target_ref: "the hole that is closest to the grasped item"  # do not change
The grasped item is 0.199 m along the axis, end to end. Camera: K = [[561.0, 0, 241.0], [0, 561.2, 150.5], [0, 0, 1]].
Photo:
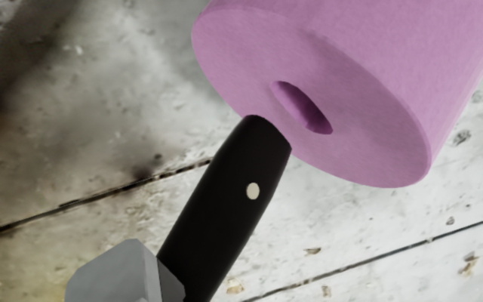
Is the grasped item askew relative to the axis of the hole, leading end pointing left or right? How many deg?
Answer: 2 degrees left
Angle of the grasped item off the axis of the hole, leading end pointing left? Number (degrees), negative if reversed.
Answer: 2
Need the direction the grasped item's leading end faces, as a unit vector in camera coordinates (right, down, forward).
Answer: [0.48, -0.75, 0.46]
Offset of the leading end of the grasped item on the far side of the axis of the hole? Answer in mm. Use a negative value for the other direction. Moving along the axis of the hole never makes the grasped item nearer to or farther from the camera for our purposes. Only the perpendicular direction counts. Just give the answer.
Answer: 2
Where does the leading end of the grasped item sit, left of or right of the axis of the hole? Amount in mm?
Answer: 3 mm left
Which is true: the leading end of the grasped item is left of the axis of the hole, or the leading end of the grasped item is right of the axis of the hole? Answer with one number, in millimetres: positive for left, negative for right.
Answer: 3
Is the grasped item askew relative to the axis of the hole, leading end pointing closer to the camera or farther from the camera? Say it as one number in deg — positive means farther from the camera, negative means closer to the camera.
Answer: 10
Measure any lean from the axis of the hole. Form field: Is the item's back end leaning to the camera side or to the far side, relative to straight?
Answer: The back end leans 10° to the camera side.
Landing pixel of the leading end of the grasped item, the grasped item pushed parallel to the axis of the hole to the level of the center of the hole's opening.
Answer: [290, 104]
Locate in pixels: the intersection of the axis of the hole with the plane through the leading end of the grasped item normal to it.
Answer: [283, 135]
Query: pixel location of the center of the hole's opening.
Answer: [301, 108]
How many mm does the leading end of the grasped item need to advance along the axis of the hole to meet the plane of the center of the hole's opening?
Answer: 9 mm
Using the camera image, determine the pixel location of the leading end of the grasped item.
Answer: [272, 131]
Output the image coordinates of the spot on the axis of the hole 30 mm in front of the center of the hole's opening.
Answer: [237, 201]
